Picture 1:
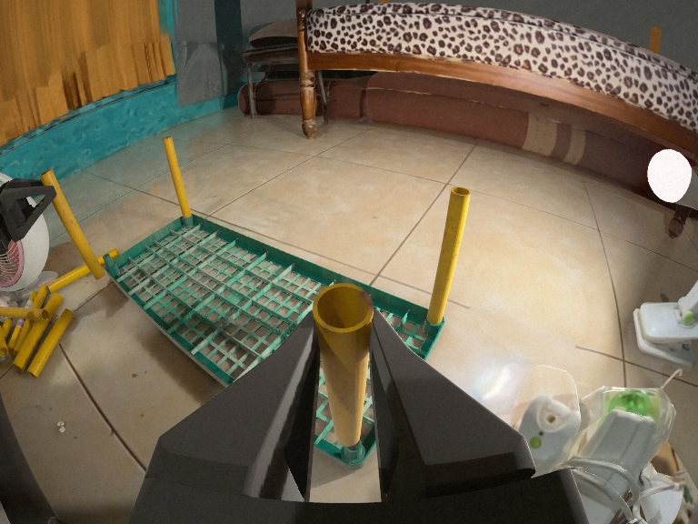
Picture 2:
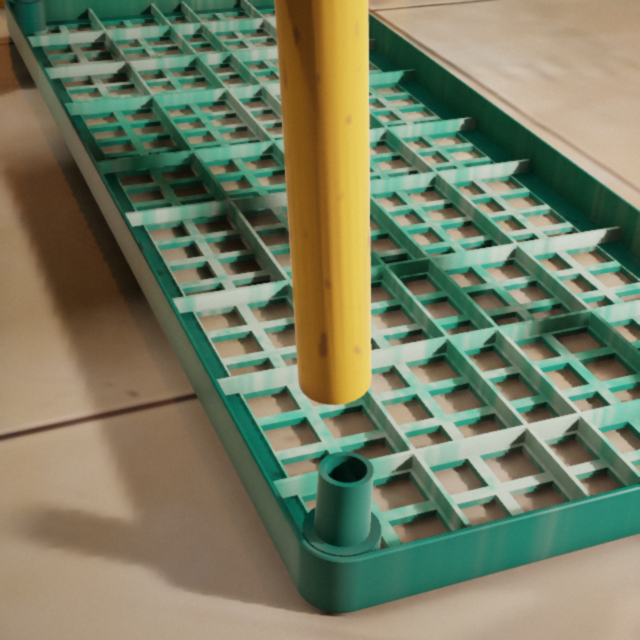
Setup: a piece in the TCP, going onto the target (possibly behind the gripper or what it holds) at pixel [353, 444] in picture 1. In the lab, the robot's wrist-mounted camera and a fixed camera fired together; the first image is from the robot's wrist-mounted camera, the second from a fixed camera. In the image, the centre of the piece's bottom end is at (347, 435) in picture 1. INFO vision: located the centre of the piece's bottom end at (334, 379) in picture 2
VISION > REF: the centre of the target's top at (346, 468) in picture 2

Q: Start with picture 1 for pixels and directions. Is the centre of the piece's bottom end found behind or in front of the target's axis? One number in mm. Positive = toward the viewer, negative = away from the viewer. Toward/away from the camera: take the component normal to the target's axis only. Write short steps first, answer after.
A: Picture 1: bottom at (347, 435), target at (353, 444)
Picture 2: bottom at (334, 379), target at (346, 468)
Let g be the gap along the axis, d the offset away from picture 1's camera, and s the offset to the right in picture 1
s ≈ -4.1 mm
In picture 1 it looks 7.8 mm out along the axis: 0.34 g + 0.94 d + 0.02 s = 7.8
In picture 2 it looks 23.3 mm out along the axis: 0.77 g + 0.54 d - 0.33 s = 23.3
Solving: g = 30.3 mm, d = -2.6 mm
Answer: 2.6

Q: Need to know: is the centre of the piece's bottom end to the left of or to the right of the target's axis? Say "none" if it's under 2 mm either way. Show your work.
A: Bottom at (347, 435), target at (353, 444)
Gap along the axis ≈ 30.1 mm
Pushed straight on, it lands at (348, 447)
Its miss has a component of 4.7 px to the left
Scale that way ≈ 1.14 px/mm
Offset = 4.7 / 1.14 = 4.1 mm
Answer: left

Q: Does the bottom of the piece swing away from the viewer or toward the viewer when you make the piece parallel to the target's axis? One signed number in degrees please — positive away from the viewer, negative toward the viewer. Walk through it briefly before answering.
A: Bottom at (347, 435)
50 mm back along its center line: (347, 418)
If it were straight, that would be at (346, 408)
The difference has a component of 9.4 px toward the viewer
At about 1.32 px/mm, that's 9.4 / 1.32 = 7.1 mm
Its top leans asin(7.1 / 50) = 8° that way, so its bottom points away from the viewer
Answer: -8

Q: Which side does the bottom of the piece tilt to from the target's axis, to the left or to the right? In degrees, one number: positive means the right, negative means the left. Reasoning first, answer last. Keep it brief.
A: Bottom at (347, 435)
50 mm back along its center line: (347, 418)
If it were straight, that would be at (346, 408)
The difference has a component of 0.3 px to the right
At about 1.51 px/mm, that's 0.3 / 1.51 = 0.2 mm
Its top leans asin(0.2 / 50) = 0° that way
Answer: 0
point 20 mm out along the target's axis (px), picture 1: (352, 436)
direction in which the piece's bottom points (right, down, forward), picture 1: [0.01, 0.69, 0.72]
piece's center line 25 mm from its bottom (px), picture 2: (332, 306)
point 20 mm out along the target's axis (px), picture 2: (350, 411)
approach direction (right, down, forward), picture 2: [-0.04, 0.85, 0.53]
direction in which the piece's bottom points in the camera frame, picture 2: [0.03, 0.78, 0.63]
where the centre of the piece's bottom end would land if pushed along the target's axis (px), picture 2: (329, 467)

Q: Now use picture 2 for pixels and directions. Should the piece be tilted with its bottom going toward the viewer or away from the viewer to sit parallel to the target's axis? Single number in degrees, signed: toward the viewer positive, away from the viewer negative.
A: 7
